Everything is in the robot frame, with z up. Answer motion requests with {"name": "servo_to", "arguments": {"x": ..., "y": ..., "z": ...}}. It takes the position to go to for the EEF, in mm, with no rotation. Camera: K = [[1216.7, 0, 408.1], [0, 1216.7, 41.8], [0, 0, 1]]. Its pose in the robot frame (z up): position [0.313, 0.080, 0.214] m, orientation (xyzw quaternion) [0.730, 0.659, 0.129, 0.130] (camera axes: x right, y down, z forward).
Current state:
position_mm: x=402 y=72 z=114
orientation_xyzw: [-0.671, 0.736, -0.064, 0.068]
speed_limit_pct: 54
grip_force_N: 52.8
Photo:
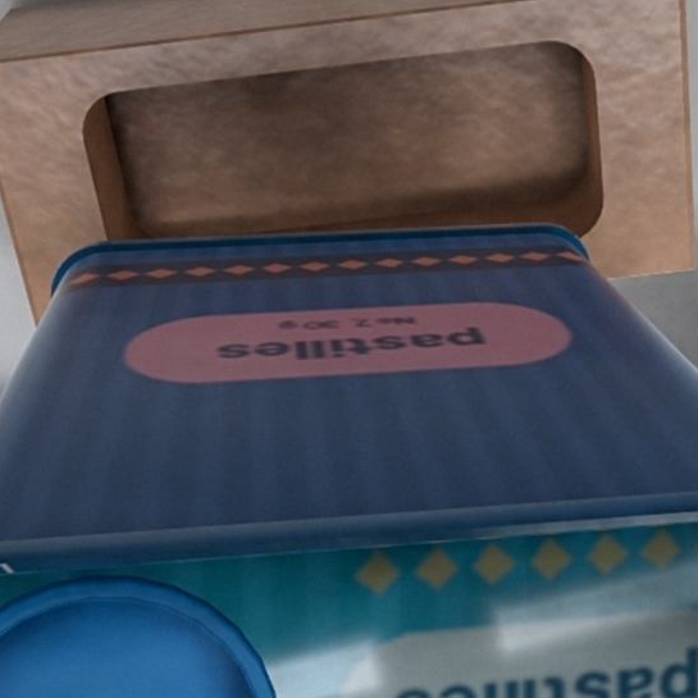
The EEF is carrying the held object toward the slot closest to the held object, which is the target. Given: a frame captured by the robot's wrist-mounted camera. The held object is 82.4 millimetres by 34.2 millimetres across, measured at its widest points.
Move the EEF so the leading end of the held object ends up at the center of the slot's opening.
{"name": "servo_to", "arguments": {"x": 387, "y": 76, "z": 87}}
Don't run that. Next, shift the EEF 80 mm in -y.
{"name": "servo_to", "arguments": {"x": 402, "y": -8, "z": 114}}
